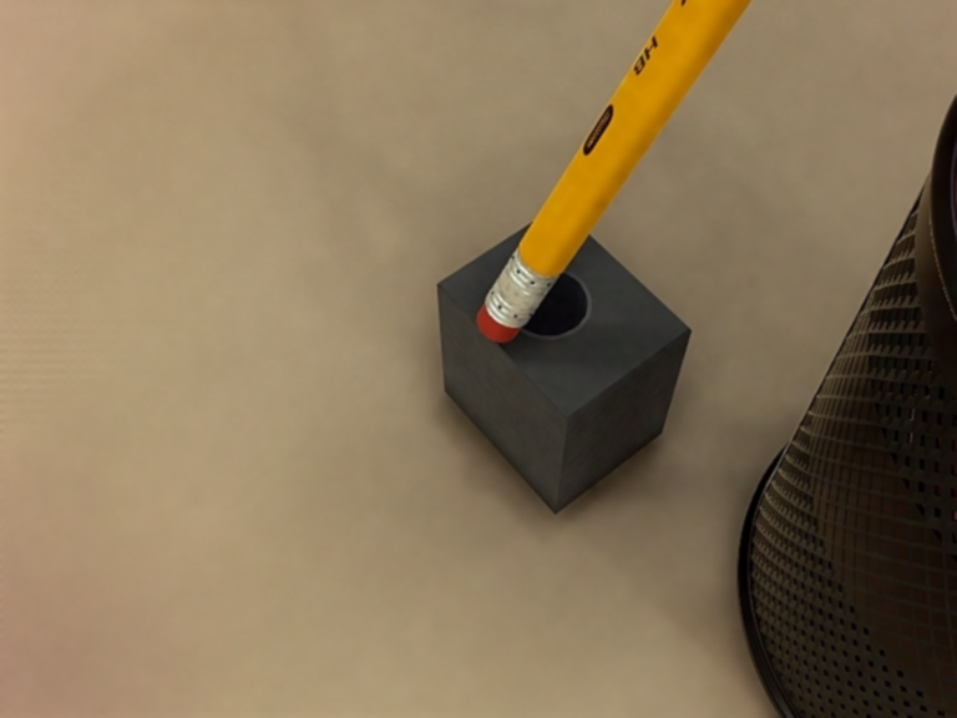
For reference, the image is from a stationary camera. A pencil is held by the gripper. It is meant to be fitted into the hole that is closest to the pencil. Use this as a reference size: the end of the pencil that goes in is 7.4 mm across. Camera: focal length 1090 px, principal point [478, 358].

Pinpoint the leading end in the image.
[495, 326]

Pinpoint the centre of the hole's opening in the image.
[547, 302]

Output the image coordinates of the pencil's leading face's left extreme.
[475, 320]

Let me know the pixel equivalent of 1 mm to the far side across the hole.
5.2

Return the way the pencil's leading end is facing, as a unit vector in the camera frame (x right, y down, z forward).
[-0.39, 0.58, 0.72]

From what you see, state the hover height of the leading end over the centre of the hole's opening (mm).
3.1 mm

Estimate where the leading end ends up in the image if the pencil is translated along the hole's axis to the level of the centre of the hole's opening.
[495, 337]

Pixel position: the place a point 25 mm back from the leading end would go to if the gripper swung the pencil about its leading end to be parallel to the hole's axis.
[495, 225]

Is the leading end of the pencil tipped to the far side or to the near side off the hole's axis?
near side

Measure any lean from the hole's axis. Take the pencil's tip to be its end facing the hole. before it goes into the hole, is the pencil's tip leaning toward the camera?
yes

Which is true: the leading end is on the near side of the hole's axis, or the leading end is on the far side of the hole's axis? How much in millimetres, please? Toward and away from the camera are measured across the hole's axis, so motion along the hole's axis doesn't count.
near side, 7.2 mm

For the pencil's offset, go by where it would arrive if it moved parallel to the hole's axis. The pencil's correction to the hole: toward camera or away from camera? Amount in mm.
Away from camera, 7.2 mm.

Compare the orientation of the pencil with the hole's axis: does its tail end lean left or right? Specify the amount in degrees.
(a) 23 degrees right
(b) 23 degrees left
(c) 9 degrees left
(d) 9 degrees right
a

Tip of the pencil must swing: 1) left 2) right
2
